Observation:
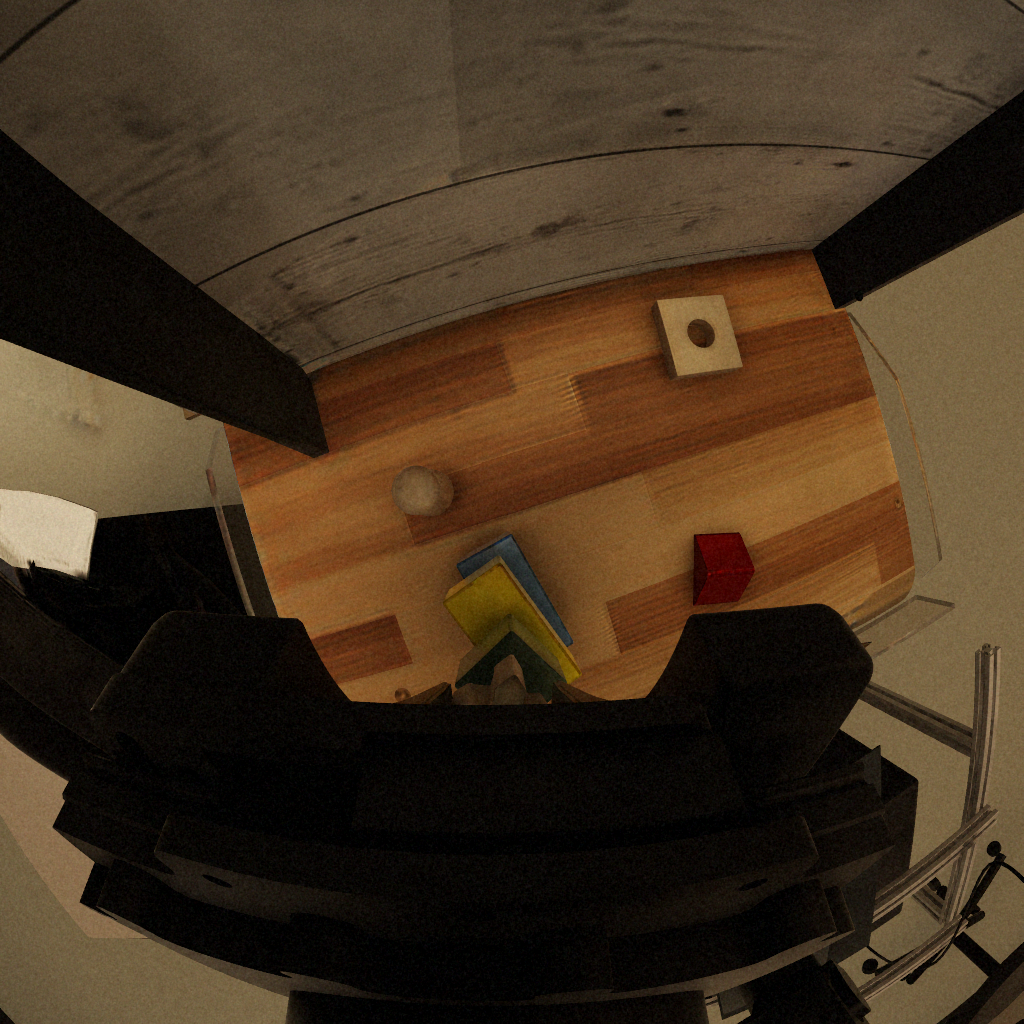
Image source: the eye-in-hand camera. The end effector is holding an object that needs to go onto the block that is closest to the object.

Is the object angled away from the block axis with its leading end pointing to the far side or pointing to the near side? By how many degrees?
3° to the far side
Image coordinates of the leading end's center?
[501, 700]
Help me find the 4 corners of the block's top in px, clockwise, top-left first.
[452, 686], [511, 630], [569, 683], [511, 737]
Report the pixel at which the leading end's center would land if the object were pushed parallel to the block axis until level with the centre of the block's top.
[501, 693]
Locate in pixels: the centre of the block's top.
[511, 686]
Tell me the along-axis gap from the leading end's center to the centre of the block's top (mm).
7
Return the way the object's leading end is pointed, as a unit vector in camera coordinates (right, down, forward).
[-0.03, 0.04, 1.00]
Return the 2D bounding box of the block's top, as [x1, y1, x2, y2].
[452, 630, 569, 737]
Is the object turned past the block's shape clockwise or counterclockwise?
clockwise
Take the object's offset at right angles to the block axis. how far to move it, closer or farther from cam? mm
closer, 2 mm
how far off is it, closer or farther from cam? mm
farther, 2 mm
